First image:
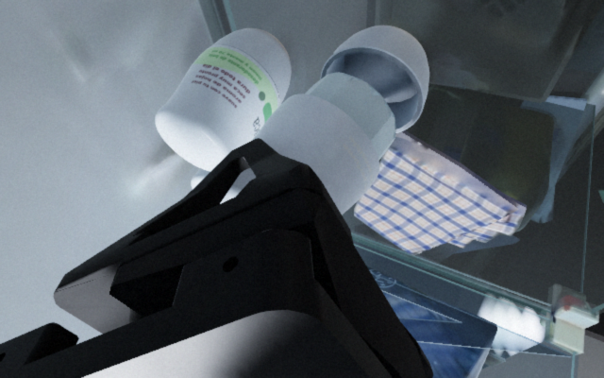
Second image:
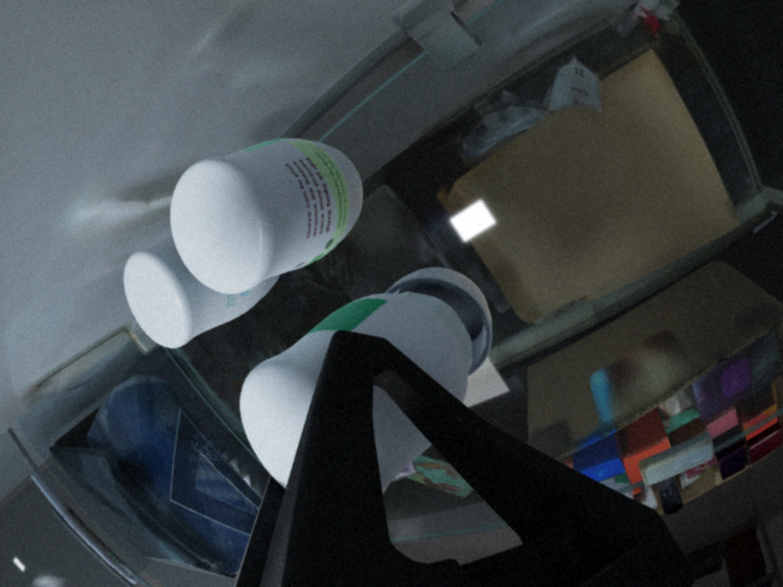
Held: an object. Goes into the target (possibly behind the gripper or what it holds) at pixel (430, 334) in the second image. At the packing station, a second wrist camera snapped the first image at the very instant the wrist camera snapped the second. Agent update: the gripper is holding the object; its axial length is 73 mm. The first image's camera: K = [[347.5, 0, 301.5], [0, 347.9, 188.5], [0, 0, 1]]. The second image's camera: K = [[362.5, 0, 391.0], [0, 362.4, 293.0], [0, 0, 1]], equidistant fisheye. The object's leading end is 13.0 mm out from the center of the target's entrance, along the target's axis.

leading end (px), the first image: (354, 113)
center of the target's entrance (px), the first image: (368, 95)
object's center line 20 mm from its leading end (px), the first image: (330, 140)
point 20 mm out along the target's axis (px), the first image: (353, 122)
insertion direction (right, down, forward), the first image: [0.44, -0.76, 0.47]
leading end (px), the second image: (417, 347)
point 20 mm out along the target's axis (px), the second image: (418, 359)
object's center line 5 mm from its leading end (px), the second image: (412, 351)
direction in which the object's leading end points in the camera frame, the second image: [0.46, -0.23, 0.86]
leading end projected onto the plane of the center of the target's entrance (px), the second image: (424, 331)
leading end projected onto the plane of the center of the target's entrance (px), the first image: (364, 96)

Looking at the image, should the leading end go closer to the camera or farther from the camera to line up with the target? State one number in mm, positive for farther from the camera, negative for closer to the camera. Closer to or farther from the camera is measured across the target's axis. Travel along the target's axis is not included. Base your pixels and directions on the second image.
0

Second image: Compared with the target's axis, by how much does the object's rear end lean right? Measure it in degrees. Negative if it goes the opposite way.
-12.0

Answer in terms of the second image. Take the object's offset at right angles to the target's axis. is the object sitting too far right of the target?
no

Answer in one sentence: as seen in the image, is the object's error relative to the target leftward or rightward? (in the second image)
Its error is leftward.

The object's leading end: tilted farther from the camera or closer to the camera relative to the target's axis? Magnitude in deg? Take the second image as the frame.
4.4 deg farther

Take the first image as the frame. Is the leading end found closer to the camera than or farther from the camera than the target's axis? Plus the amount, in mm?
2 mm farther

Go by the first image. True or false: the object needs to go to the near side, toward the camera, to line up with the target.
True
